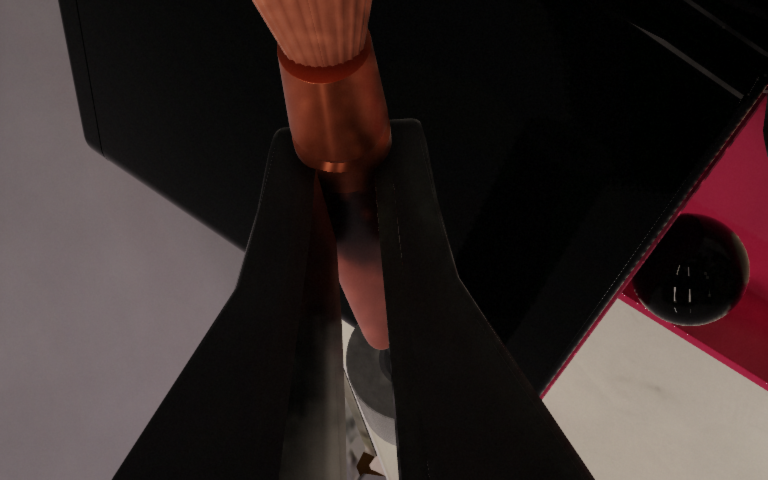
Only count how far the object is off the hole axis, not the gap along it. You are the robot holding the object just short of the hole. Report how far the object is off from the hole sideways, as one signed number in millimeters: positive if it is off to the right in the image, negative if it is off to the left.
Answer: -5.0 mm

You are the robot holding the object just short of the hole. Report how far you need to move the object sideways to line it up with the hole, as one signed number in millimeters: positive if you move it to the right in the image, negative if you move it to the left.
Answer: +5.0 mm

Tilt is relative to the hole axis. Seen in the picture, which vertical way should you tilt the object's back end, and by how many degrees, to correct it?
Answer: Down, 5°

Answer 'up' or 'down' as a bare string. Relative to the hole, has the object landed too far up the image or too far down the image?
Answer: down

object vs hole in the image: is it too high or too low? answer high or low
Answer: low

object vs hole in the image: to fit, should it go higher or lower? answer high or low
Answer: high
